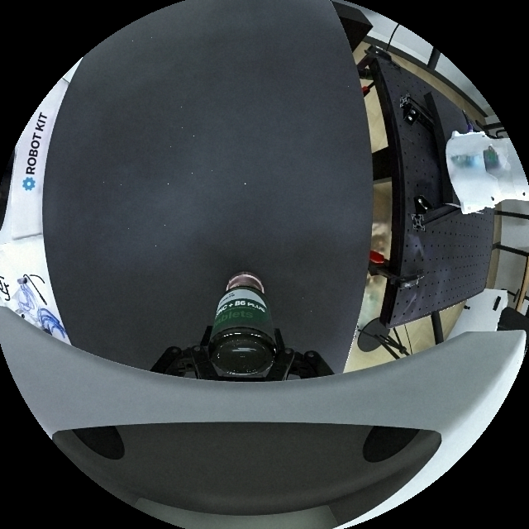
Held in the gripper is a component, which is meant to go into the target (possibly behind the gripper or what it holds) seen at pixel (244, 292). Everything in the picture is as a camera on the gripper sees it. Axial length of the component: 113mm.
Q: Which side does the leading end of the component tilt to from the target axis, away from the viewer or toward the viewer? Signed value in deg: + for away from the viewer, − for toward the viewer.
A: -6
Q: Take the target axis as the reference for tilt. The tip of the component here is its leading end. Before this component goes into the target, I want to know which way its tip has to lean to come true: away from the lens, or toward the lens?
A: Away from the lens
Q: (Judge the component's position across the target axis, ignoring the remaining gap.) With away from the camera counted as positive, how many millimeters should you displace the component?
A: -4.2 mm
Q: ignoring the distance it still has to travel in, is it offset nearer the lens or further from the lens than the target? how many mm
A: further from the lens, 4.2 mm
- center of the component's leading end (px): (244,296)
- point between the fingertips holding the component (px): (243,332)
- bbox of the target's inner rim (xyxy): [227, 276, 261, 308]
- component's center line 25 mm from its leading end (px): (244,306)
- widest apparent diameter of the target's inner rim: 35 px
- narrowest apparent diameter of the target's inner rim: 31 px
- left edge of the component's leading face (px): (227,296)
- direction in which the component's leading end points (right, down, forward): [-0.07, -0.34, 0.94]
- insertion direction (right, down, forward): [-0.09, -0.23, 0.97]
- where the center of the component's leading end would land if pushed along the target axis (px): (244,295)
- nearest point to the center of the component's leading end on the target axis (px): (244,294)
